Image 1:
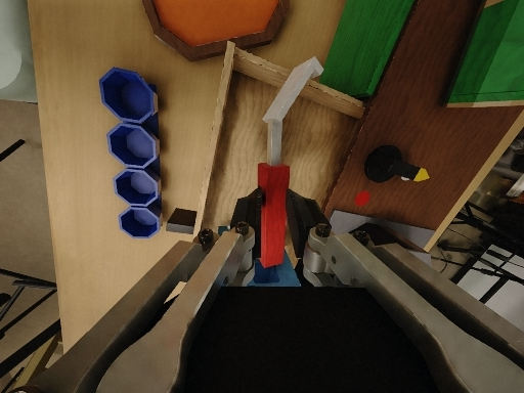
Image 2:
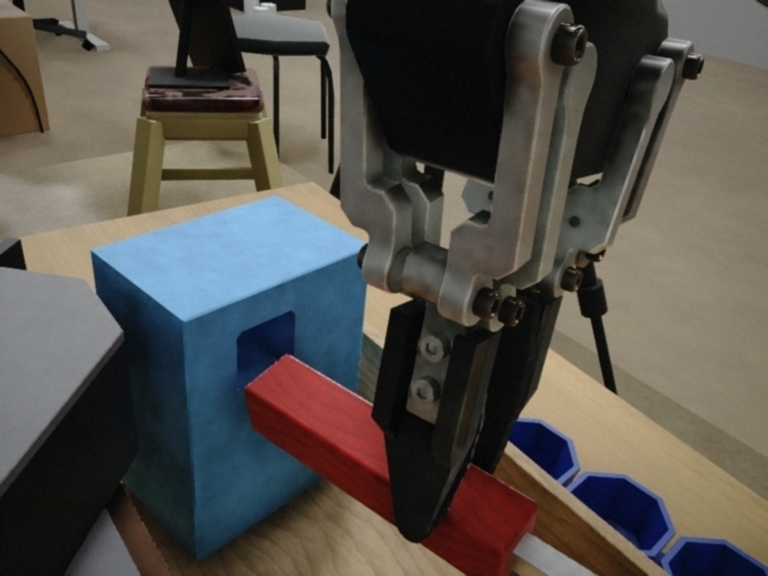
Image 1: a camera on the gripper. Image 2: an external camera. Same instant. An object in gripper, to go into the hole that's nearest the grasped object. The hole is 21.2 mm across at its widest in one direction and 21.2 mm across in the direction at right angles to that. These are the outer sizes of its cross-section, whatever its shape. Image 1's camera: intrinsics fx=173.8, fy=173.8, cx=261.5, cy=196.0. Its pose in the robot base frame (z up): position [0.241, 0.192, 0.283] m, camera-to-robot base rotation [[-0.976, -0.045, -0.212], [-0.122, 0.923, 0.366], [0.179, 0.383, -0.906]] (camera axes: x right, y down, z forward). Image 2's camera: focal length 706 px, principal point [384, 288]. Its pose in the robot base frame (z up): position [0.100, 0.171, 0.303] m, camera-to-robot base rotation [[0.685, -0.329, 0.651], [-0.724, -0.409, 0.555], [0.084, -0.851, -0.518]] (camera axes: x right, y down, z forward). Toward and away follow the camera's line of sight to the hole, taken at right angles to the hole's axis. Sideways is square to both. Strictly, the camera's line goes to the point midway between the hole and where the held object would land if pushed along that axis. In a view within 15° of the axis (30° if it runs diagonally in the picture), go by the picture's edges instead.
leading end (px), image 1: [269, 259]
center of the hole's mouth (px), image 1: [264, 272]
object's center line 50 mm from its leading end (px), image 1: [271, 206]
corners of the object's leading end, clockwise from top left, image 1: [256, 255], [275, 250], [284, 264], [263, 269]
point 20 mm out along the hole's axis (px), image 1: [268, 253]
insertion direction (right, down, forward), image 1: [-0.12, 0.92, 0.37]
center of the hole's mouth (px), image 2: [266, 351]
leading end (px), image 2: [267, 389]
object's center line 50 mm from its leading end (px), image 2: [407, 479]
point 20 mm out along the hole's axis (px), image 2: [312, 384]
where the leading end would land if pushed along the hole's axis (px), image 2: [253, 378]
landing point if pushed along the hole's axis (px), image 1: [268, 265]

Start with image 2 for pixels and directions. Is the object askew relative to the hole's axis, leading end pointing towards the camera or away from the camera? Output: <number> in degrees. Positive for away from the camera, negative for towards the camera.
-4.6

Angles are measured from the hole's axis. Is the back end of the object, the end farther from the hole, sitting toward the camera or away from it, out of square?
Away from it

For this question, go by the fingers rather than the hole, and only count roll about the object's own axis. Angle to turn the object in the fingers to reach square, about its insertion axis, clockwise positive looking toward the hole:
+20.6°

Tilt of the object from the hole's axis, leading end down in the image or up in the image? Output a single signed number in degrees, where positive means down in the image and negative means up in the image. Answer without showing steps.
4.1

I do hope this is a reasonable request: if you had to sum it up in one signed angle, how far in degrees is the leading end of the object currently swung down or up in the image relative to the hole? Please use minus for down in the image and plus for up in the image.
-4.1°

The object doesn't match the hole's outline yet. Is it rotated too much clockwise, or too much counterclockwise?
It's rotated too much counterclockwise.

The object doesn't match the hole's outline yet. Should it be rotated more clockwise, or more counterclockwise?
It should be rotated more clockwise.

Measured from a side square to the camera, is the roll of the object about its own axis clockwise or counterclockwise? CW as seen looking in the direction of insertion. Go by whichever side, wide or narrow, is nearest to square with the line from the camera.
clockwise

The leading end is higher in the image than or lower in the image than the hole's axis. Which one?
lower

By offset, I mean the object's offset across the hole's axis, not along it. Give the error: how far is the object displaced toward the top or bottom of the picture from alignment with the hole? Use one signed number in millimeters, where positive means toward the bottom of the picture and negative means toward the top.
+8.6 mm
